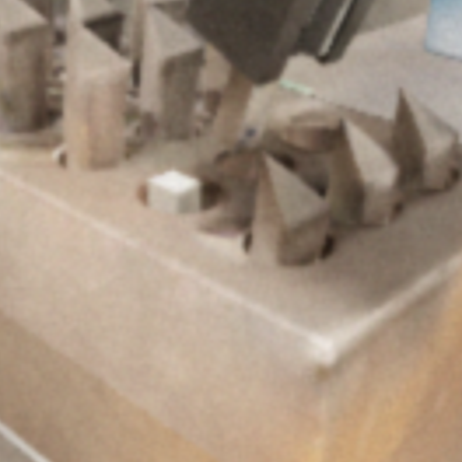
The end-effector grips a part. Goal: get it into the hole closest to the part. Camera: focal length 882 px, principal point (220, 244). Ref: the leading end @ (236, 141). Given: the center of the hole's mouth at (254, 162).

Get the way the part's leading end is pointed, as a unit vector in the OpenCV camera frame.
[-0.26, 0.74, 0.62]

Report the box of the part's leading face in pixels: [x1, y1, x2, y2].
[211, 128, 261, 155]

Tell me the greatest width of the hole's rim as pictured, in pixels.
73

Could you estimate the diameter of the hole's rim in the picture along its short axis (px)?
30

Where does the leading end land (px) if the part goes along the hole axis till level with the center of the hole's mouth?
(235, 162)

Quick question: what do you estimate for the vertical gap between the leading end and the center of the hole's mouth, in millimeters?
4

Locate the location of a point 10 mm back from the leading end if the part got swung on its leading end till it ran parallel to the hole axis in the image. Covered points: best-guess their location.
(238, 81)

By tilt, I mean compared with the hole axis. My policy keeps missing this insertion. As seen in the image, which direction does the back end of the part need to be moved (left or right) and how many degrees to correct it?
Left, 14 degrees

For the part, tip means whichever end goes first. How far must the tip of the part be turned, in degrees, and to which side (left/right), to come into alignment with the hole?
14 degrees, right

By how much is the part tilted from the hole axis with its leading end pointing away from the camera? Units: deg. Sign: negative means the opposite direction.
10

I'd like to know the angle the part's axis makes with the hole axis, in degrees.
17
